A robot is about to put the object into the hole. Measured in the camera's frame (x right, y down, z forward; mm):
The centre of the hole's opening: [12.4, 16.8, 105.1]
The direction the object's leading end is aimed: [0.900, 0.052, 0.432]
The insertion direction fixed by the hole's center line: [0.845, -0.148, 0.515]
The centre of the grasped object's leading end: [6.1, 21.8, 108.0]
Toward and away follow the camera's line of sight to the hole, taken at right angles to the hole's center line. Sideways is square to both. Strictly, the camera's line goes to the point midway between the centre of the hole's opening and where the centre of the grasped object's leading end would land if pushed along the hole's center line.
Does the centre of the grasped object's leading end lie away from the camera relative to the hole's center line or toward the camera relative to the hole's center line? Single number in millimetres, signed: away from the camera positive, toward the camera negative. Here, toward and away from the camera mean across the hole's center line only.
+6.8

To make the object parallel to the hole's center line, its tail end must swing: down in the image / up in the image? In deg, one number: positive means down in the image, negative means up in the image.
+13

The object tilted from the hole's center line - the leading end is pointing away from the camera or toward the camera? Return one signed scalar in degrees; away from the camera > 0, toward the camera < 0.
-2
